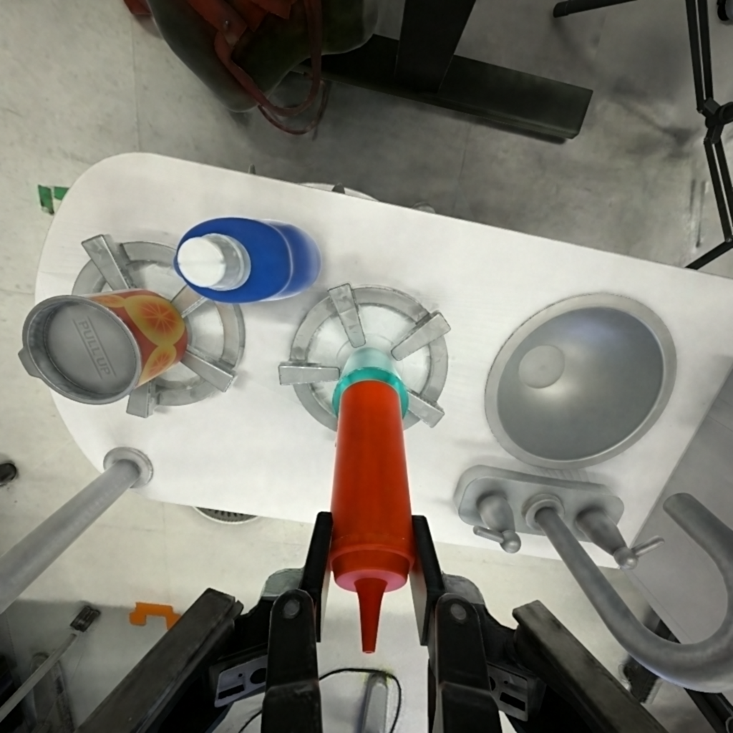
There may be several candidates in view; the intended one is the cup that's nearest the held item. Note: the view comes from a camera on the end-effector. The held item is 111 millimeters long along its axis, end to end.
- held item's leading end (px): (370, 401)
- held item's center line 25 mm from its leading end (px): (370, 436)
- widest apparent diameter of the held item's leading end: 60 px
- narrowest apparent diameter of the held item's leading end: 41 px
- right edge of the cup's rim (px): (407, 401)
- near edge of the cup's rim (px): (368, 368)
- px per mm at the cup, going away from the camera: 1.5
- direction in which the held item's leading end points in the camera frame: [0.00, -0.64, 0.76]
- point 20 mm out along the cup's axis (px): (371, 417)
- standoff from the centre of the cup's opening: 12.5 mm
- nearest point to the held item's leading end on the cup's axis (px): (370, 411)
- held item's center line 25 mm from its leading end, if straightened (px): (371, 421)
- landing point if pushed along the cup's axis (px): (369, 393)

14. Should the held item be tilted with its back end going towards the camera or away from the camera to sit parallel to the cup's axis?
towards

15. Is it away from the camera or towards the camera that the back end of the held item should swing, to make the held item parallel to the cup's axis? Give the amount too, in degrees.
22° towards

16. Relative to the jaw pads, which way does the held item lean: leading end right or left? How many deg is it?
1° left

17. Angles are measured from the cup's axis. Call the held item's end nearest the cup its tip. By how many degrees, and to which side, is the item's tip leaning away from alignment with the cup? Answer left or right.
2 degrees, right

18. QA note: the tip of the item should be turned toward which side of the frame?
Left

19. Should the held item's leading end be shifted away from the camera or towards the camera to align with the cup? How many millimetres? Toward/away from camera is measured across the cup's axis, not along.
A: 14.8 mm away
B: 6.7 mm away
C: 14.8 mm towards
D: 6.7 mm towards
B
